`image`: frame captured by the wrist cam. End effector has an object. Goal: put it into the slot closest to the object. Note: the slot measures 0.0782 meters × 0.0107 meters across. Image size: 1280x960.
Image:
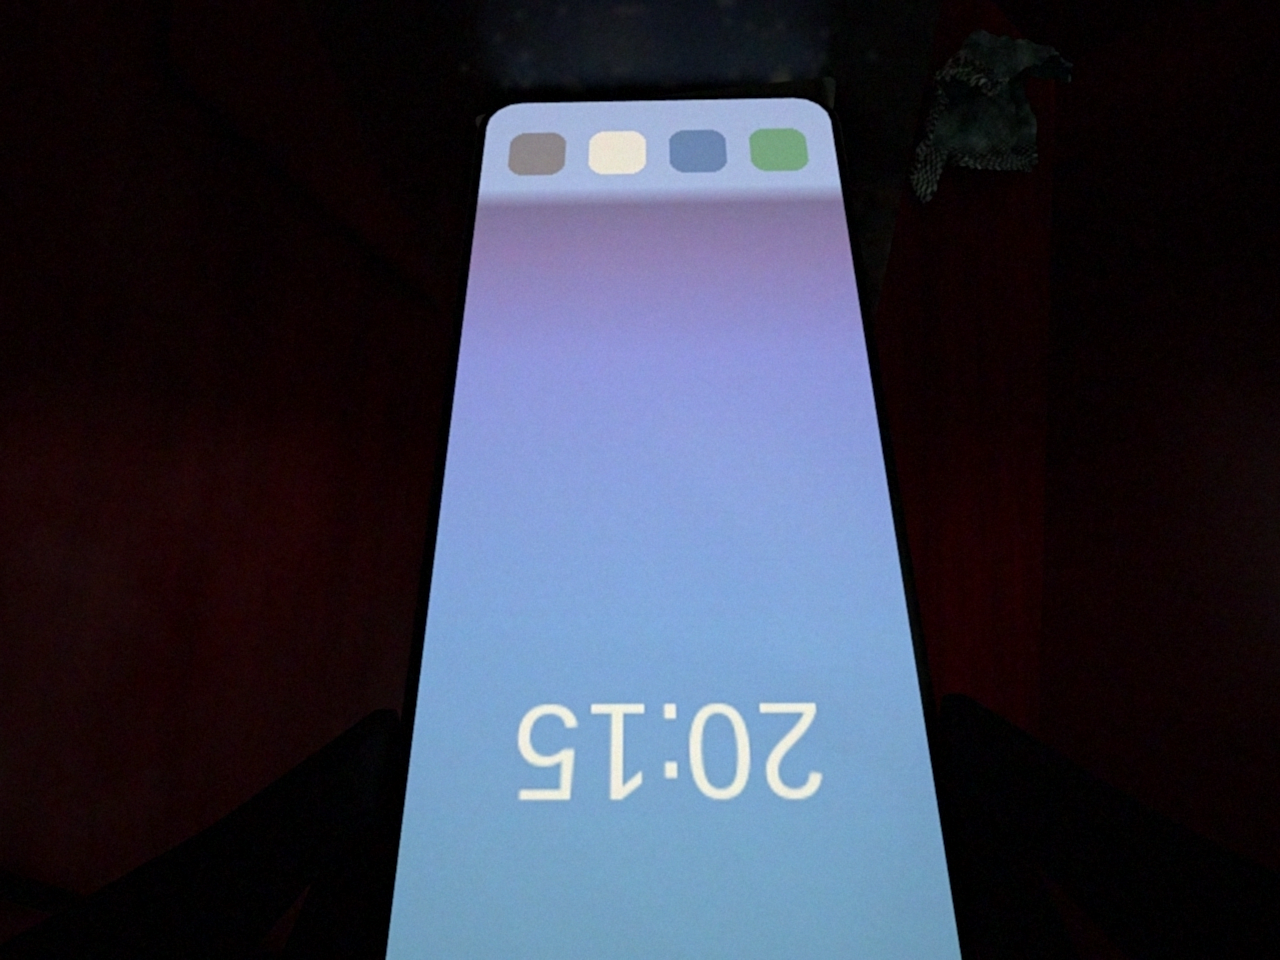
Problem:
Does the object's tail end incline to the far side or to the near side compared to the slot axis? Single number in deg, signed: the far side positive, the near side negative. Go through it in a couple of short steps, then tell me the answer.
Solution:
Leading end at (657, 110)
50 mm back along its center line: (660, 292)
If it were straight, that would be at (662, 277)
The difference has a component of 15.9 px to the far side
At about 3.89 px/mm, that's 15.9 / 3.89 = 4.1 mm
Its tail end leans asin(4.1 / 50) = 5° that way, so its leading end points to the near side
Answer: 5
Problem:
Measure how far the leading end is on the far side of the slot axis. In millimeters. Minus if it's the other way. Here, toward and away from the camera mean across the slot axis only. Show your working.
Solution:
Leading end at (657, 110), slot at (653, 118)
Gap along the axis ≈ 0.7 mm
Pushed straight in, it lands at (657, 108)
Its miss has a component of 9.9 px to the near side
Scale that way ≈ 4.17 px/mm
Offset = 9.9 / 4.17 = 2.4 mm
Answer: -2.4
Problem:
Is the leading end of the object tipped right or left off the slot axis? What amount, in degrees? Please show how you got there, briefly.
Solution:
Leading end at (657, 110)
50 mm back along its center line: (660, 292)
If it were straight, that would be at (662, 277)
The difference has a component of 2.6 px left
At about 5.36 px/mm, that's 2.6 / 5.36 = 0.5 mm
Its tail end leans asin(0.5 / 50) = 1° that way, so its leading end points right
Answer: 1° right
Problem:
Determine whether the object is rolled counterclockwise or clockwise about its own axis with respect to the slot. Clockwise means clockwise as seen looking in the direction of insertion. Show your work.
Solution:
Across its leading end, its midline runs from (503, 113) to (813, 107)
Matched to the slot, that would run from (506, 125) to (815, 95)
So it's rolled about 5° clockwise
Answer: Clockwise
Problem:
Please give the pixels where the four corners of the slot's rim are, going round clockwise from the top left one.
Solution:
(473, 115), (836, 75), (831, 121), (486, 157)
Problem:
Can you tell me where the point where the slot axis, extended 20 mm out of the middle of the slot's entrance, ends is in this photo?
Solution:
(655, 178)
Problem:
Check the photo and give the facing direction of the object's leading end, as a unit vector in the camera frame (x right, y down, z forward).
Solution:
[0.00, -0.90, 0.44]
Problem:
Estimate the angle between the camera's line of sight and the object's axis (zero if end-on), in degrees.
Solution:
39
